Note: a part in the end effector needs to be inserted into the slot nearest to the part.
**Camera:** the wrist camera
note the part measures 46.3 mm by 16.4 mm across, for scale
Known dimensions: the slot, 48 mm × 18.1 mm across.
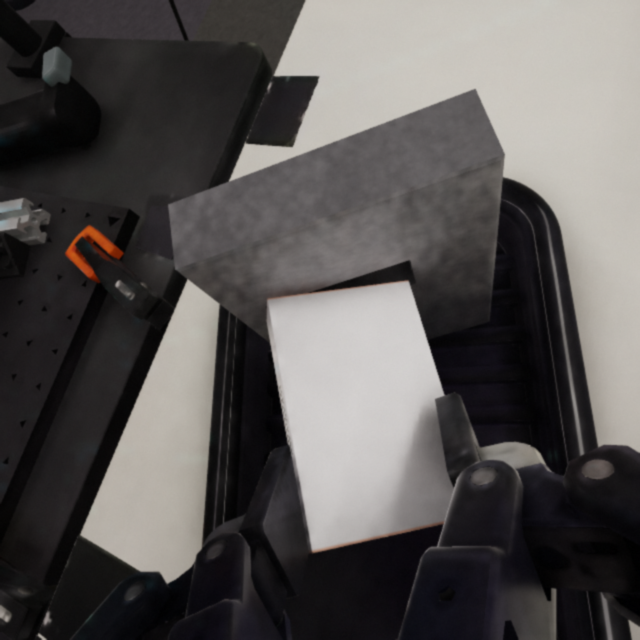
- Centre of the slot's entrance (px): (342, 294)
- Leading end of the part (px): (336, 300)
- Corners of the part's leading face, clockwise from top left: (266, 297), (408, 279), (396, 302), (266, 320)
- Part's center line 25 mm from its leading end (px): (353, 371)
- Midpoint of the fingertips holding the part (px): (373, 444)
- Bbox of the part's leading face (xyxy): [266, 279, 408, 320]
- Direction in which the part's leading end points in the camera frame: [-0.20, -0.89, 0.40]
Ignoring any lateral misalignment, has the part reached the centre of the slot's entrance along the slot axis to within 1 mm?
Yes
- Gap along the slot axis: 1 mm
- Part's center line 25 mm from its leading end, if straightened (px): (353, 371)
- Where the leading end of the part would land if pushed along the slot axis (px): (335, 298)
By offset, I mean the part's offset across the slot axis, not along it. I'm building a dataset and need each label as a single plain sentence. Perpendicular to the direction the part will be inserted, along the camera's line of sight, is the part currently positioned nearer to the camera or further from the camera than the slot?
It is positioned further from the camera.
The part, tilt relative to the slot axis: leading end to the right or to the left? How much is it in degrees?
0.2° right
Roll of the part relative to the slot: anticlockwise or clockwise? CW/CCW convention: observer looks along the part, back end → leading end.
Clockwise
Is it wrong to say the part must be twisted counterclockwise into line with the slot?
No
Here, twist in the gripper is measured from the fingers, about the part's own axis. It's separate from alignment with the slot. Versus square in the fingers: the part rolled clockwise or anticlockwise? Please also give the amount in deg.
27.6° clockwise
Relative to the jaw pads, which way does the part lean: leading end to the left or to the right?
Right
